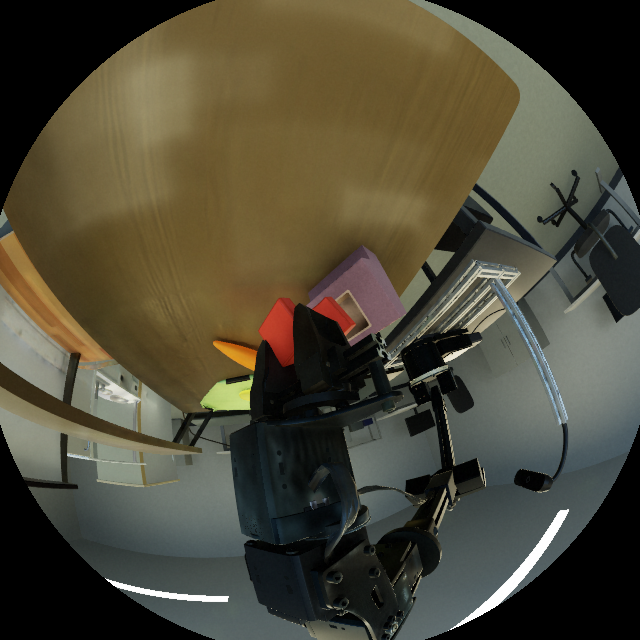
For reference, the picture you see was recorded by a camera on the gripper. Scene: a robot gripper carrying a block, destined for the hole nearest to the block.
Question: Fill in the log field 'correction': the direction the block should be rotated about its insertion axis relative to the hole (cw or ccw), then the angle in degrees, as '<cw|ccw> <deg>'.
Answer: cw 12
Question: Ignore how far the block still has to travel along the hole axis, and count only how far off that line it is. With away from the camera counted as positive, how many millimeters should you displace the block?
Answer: 3.7 mm
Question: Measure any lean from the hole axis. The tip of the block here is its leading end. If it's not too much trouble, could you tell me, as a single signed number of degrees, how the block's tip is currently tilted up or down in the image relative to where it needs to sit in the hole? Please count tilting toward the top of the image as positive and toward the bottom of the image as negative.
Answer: -3°
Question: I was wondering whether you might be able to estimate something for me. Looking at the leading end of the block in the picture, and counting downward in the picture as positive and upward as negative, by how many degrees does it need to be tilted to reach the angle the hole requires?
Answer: -3°
